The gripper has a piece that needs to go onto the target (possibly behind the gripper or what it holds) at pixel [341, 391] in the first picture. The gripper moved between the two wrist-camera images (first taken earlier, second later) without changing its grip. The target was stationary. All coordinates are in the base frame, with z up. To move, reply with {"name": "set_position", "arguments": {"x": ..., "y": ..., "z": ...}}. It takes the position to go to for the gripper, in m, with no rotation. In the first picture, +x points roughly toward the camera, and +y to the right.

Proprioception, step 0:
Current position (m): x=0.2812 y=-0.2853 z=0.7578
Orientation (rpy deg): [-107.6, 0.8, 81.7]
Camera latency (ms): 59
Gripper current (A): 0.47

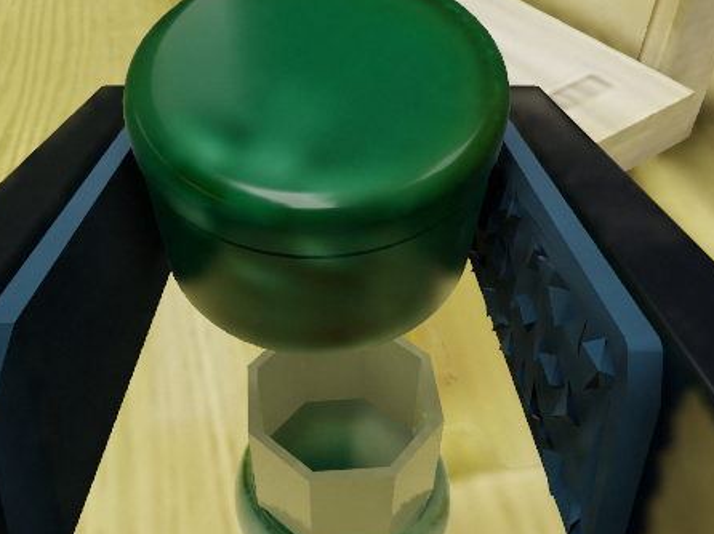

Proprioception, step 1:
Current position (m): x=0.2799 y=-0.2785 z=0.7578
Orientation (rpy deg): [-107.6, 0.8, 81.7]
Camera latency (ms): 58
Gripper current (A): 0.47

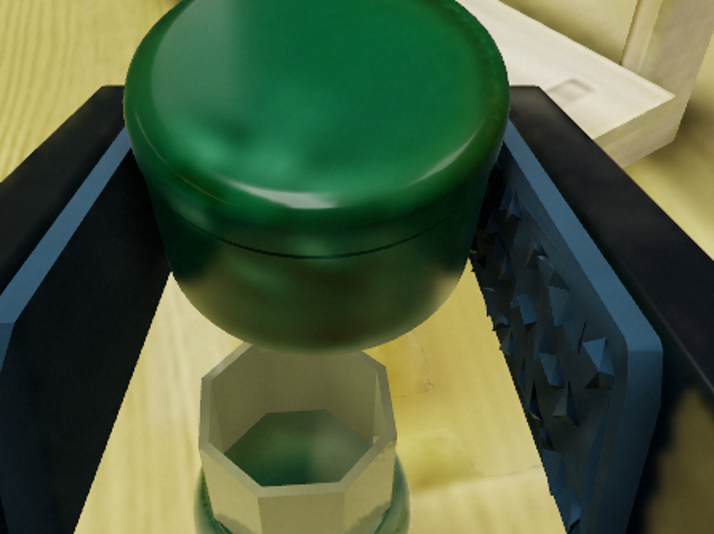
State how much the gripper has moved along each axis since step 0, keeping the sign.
x=-0.0013 y=0.0068 z=0.0000
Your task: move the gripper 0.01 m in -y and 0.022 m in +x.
{"name": "set_position", "arguments": {"x": 0.3019, "y": -0.2885, "z": 0.7578}}
